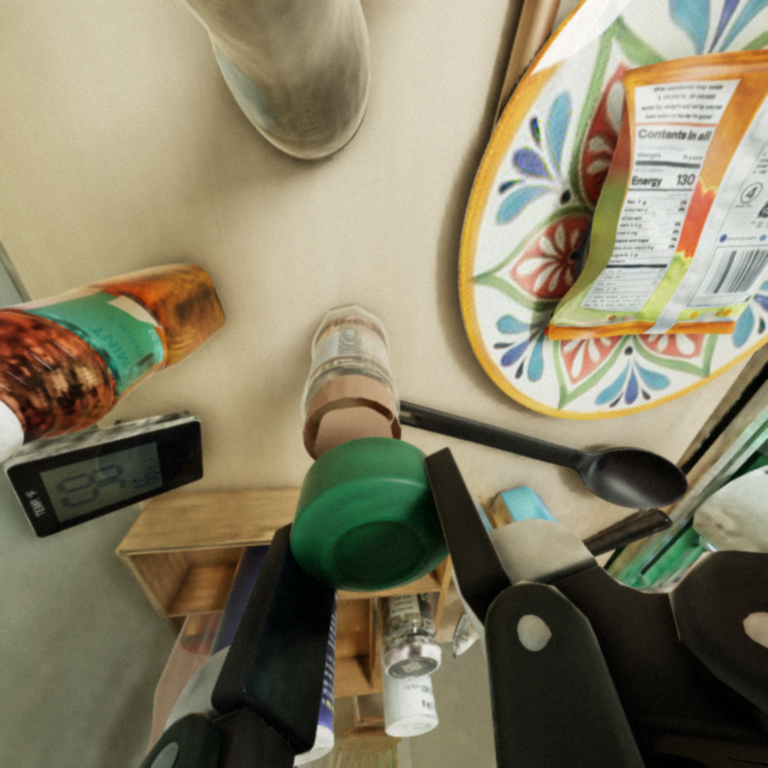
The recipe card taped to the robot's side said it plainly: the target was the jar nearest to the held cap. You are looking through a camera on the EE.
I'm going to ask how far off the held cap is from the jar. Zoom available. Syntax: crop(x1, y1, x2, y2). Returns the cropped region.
crop(230, 350, 500, 620)
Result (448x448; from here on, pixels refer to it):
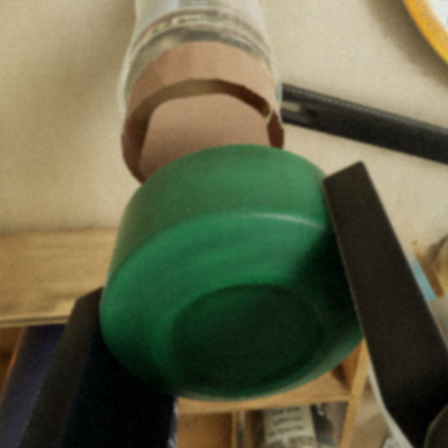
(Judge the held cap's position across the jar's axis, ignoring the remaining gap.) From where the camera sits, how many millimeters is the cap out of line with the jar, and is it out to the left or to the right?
5.0 mm, to the right
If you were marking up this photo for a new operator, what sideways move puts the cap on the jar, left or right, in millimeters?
Left, 5.0 mm
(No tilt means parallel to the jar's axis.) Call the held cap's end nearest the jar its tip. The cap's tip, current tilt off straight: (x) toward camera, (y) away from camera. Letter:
y
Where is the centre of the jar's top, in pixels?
[205, 150]
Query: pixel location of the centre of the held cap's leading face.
[235, 236]
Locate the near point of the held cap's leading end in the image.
[232, 142]
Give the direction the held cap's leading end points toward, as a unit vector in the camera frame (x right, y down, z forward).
[-0.11, -0.44, 0.89]
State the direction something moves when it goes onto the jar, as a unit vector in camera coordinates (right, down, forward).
[-0.10, -0.49, 0.86]
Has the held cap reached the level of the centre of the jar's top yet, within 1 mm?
no
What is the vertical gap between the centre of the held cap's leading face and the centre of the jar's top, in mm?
24.0
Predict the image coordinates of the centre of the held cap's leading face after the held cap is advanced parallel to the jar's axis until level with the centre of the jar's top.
[228, 148]
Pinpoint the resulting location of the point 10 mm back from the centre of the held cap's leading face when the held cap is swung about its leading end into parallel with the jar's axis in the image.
[239, 287]
